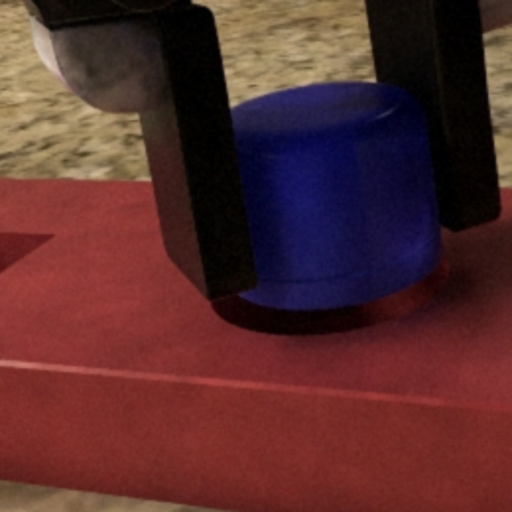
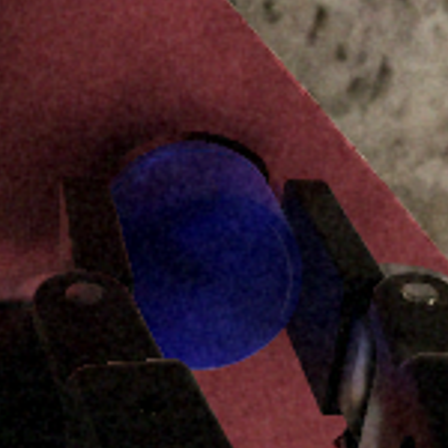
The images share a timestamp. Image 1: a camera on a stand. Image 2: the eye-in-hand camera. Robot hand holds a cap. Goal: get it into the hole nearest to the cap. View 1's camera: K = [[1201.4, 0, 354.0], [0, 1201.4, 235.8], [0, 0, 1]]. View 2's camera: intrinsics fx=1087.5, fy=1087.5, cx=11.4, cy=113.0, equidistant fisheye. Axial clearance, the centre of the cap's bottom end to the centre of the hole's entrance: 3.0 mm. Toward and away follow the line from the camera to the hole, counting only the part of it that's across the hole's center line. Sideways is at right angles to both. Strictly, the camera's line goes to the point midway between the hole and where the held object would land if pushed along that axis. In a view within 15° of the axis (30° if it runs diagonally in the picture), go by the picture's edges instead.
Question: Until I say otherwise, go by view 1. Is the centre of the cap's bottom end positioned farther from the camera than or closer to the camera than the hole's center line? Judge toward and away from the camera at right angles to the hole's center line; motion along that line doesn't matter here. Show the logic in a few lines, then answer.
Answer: View 1: leading end at (335, 263), hole at (329, 280)
View 2: leading end at (185, 226), hole at (187, 227)
Let g be the gap along the axis, d the offset away from view 1's camera, and s the offset to the right in view 1
s ≈ 1.3 mm
In view 1 it looks 2.2 mm out along the axis: 0.92 g + 0.4 d = 2.2
In view 2 it looks -0.1 mm across the axis (right is positive): -0.66 d - 0.75 s = -0.1
Solving: g = 3.0 mm, d = -1.3 mm
Final answer: closer

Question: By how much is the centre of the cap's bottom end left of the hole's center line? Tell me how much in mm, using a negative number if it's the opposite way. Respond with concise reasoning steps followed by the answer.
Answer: Leading end at (335, 263), hole at (329, 280)
Gap along the axis ≈ 3.0 mm
Pushed straight in, it lands at (338, 282)
Its miss has a component of 9.0 px right
Scale that way ≈ 6.95 px/mm
Offset = 9.0 / 6.95 = 1.3 mm
Final answer: -1.3
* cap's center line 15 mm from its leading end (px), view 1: (320, 164)
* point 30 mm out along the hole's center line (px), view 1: (301, 78)
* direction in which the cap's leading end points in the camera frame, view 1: [0.13, 0.92, 0.37]
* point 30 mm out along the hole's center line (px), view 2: (215, 314)
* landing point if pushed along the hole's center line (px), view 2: (183, 218)
